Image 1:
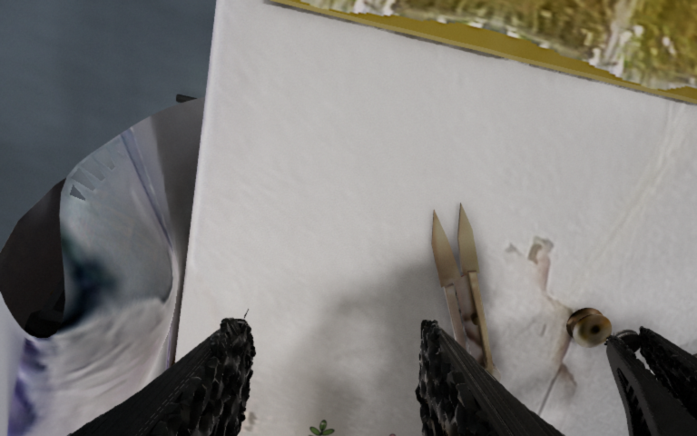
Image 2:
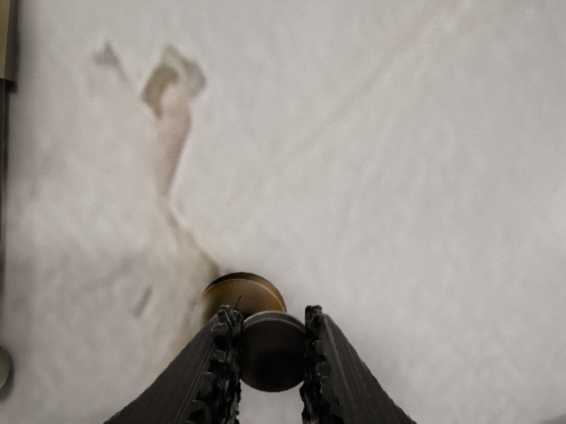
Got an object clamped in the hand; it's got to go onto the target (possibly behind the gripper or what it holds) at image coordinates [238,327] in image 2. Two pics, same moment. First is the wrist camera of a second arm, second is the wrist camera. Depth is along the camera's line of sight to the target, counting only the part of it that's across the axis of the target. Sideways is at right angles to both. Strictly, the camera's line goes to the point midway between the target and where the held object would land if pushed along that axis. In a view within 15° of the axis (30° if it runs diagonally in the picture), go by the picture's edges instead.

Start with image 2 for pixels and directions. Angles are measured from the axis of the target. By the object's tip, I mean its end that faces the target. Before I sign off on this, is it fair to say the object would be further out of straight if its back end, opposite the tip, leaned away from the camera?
Yes
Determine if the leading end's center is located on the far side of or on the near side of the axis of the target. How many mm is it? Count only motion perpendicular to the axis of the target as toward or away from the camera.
Near side, 3 mm
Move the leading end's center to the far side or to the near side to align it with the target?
Far side
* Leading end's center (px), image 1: (622, 340)
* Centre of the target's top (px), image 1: (592, 331)
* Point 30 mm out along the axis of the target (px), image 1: (624, 362)
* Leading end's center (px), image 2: (272, 346)
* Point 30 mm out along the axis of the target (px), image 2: (223, 384)
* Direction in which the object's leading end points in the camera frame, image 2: [0.01, -0.28, 0.96]
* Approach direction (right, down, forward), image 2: [0.00, -0.11, 0.99]
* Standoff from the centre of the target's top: 16 mm
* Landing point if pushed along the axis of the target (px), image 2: (274, 321)
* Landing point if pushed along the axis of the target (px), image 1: (606, 325)
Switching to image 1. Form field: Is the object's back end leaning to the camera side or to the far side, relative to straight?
The back end leans 9° to the far side.
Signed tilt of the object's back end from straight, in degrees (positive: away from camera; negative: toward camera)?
+9°
